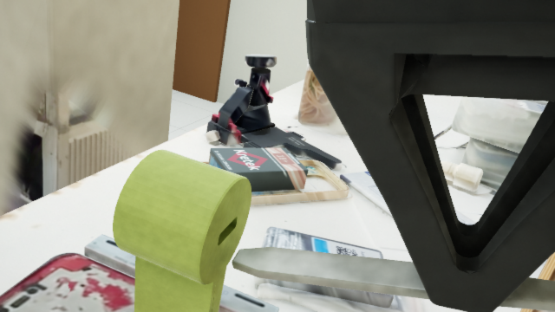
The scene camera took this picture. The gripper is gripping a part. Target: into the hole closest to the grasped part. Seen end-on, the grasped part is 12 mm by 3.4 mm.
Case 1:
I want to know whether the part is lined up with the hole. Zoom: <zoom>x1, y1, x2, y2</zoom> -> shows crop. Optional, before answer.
<zoom>170, 132, 350, 312</zoom>
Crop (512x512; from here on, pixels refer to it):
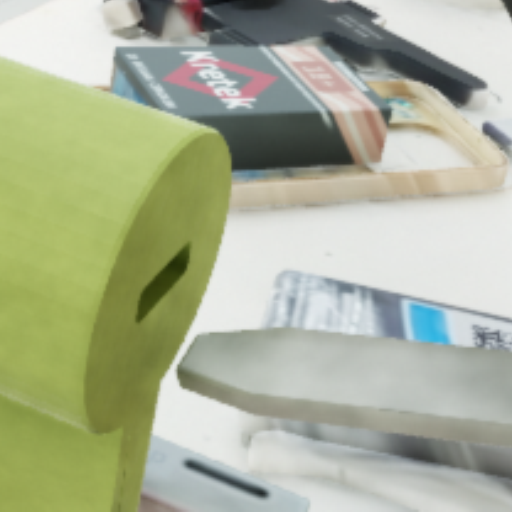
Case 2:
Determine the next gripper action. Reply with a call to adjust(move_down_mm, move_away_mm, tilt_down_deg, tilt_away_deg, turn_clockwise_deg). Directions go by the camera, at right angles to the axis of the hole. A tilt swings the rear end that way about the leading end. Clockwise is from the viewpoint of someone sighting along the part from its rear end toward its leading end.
adjust(-7.3, -6.1, 13, 13, 11)
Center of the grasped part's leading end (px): (186, 360)
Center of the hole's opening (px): (164, 281)
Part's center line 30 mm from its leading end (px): (436, 388)
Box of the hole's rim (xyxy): [136, 241, 190, 324]
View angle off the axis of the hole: 72.5 deg
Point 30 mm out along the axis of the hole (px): (414, 376)
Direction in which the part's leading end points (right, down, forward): [-0.92, -0.01, 0.39]
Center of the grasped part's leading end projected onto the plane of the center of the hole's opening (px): (155, 347)
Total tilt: 18.3 deg
